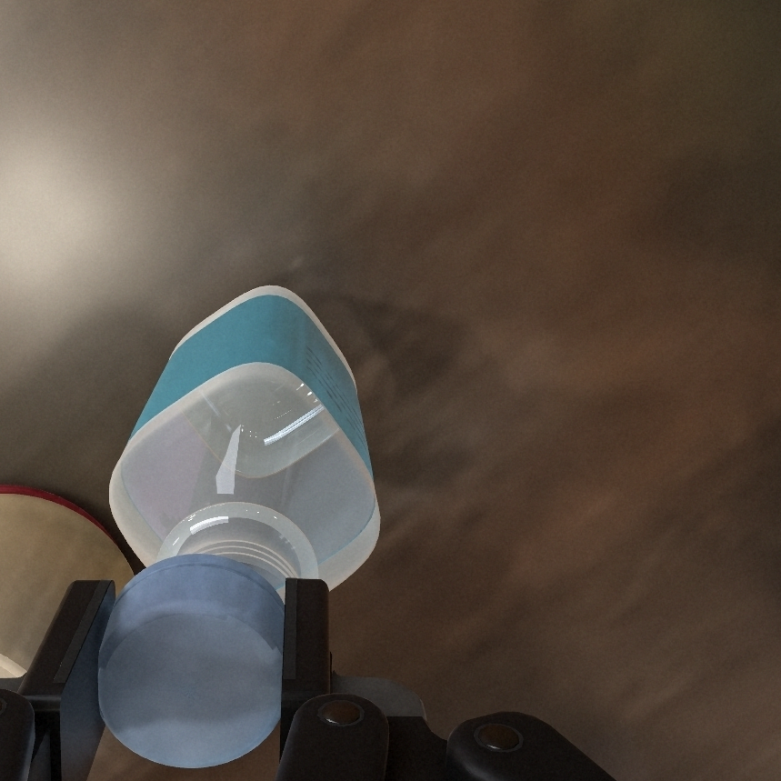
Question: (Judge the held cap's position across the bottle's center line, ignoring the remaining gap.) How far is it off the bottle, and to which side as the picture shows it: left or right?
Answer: 5 mm to the left

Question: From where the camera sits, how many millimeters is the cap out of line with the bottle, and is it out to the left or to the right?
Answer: 5 mm, to the left

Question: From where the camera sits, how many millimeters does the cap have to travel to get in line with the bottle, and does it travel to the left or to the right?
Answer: 5 mm, to the right

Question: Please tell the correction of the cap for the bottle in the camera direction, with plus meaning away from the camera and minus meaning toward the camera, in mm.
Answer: +3 mm

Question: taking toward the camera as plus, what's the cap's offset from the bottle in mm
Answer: +3 mm

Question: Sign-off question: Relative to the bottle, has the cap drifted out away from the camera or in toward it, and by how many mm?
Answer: In toward the camera, 3 mm
